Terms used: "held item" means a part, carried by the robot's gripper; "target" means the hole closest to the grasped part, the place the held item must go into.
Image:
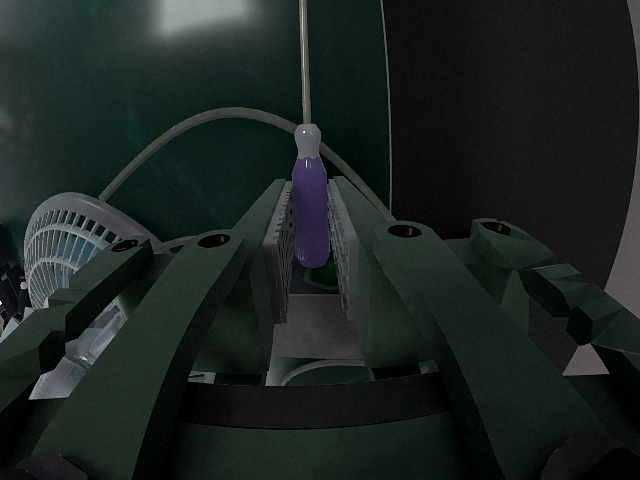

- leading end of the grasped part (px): [313, 263]
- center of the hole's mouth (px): [333, 273]
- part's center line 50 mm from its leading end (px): [308, 152]
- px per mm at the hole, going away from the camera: 1.1
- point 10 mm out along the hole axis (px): [332, 252]
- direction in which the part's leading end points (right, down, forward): [0.04, 0.96, 0.28]

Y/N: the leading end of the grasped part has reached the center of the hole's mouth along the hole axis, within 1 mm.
yes
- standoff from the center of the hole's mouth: 0.8 mm
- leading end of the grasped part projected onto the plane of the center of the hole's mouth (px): [313, 265]

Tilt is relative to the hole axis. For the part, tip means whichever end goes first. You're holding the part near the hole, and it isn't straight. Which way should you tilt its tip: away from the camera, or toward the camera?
away

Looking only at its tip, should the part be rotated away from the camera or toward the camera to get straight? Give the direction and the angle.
Away from the camera, 6°

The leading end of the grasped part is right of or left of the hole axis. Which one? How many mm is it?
left, 8.4 mm

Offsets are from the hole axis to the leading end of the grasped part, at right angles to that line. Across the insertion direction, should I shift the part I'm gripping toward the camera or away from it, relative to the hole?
I should shift it toward the camera.

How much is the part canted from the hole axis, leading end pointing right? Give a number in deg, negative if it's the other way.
-1
